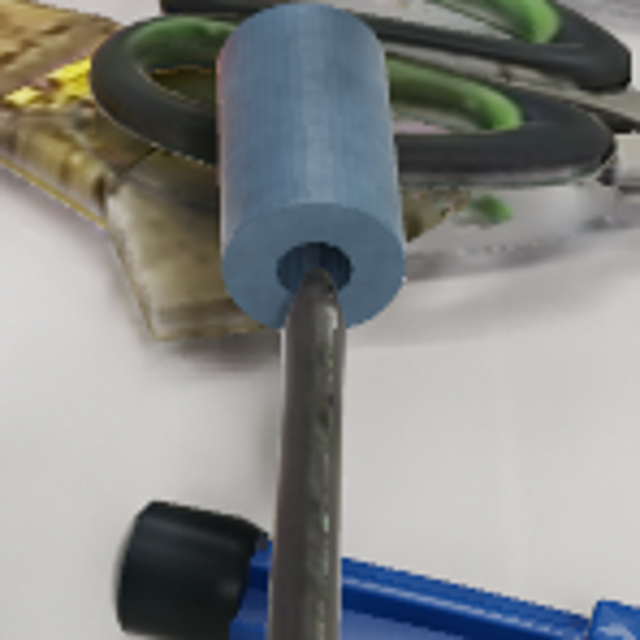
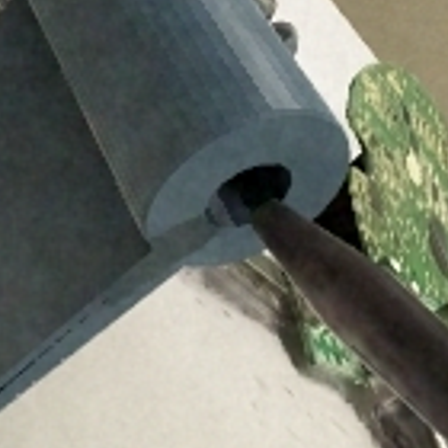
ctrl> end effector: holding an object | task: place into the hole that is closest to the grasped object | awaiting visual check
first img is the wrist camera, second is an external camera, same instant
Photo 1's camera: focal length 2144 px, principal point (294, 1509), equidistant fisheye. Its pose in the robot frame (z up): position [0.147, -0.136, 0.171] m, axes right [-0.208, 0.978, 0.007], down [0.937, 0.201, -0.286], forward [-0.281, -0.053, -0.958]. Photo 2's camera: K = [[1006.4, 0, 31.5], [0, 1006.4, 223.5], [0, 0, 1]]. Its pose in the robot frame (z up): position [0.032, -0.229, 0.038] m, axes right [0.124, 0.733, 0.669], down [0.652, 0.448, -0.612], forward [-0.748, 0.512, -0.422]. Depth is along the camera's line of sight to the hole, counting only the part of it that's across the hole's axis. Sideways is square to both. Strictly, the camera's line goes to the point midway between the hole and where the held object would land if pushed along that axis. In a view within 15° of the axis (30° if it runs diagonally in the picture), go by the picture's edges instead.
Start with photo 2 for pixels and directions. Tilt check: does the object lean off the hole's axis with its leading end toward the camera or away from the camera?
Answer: away
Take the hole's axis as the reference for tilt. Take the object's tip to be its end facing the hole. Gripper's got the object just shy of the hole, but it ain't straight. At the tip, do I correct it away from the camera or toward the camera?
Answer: Toward
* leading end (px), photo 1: (317, 280)
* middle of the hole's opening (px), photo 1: (314, 270)
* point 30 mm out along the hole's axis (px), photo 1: (326, 459)
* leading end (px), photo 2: (265, 213)
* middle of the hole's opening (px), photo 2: (249, 196)
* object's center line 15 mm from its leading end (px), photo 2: (376, 323)
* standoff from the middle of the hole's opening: 2.3 mm
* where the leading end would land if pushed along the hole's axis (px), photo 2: (254, 194)
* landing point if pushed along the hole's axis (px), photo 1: (316, 267)
